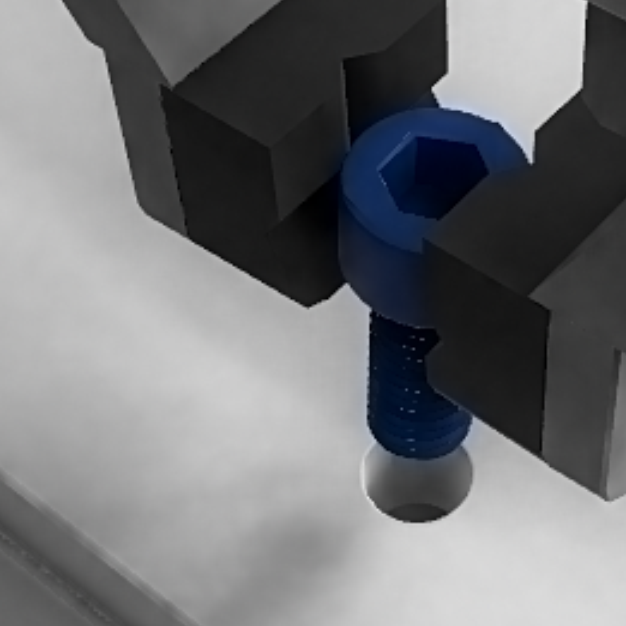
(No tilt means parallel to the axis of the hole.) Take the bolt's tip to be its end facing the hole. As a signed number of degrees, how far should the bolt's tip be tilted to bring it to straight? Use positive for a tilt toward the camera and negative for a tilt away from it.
-4°

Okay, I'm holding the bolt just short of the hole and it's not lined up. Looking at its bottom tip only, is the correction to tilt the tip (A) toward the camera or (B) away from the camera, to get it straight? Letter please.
B

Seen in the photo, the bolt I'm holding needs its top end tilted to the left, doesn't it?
Yes

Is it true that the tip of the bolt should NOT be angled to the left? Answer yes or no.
yes

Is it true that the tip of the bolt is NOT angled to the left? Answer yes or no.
no
